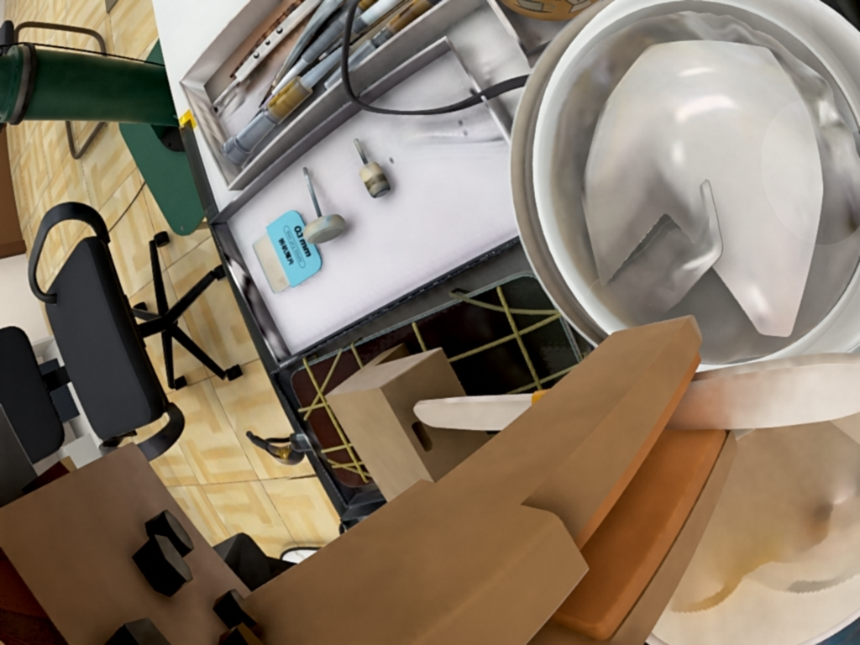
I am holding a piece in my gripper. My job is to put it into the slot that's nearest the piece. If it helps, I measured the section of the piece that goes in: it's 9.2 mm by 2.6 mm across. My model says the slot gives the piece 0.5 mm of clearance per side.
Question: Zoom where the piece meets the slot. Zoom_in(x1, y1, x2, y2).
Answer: zoom_in(360, 340, 500, 480)
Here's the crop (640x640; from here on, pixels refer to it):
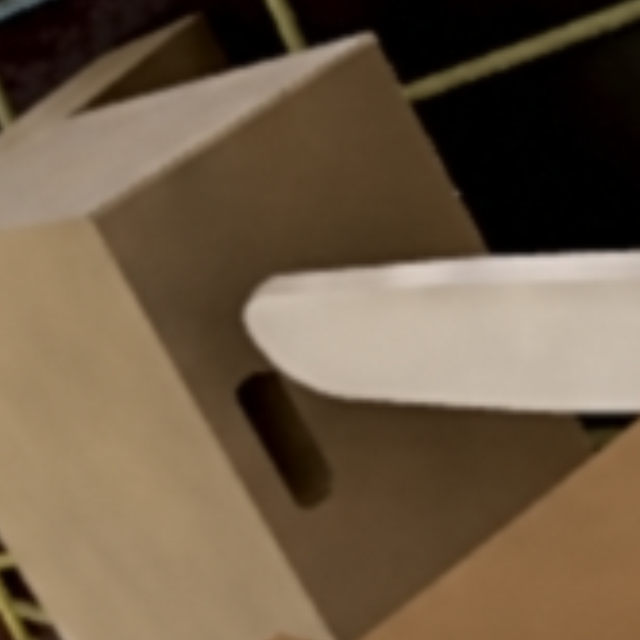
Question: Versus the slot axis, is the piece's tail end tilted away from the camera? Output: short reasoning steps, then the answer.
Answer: Leading end at (270, 335)
30 mm back along its center line: (549, 330)
If it were straight, that would be at (574, 318)
The difference has a component of 24.5 px towards the camera
At about 16.01 px/mm, that's 24.5 / 16.01 = 1.5 mm
Its tail end leans asin(1.5 / 30) = 3° that way, so its leading end points away from the camera
Final answer: no
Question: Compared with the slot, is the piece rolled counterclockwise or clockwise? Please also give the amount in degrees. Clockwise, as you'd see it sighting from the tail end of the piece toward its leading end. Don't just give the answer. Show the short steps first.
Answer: Across its leading end, its midline runs from (242, 300) to (298, 370)
Matched to the slot, that would run from (248, 296) to (292, 374)
So it's rolled about 9° counterclockwise
Final answer: 9° counterclockwise
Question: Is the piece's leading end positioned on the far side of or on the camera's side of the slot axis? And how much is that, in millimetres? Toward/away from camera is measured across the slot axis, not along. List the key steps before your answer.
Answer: Leading end at (270, 335), slot at (286, 439)
Gap along the axis ≈ 6.9 mm
Pushed straight in, it lands at (217, 338)
Its miss has a component of 68.9 px towards the camera
Scale that way ≈ 13.39 px/mm
Offset = 68.9 / 13.39 = 5.1 mm
Final answer: 5.1 mm to the camera's side
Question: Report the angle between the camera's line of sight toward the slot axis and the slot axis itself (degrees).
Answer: 30
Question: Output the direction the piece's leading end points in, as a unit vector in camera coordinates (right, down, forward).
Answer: [-0.47, 0.19, 0.86]
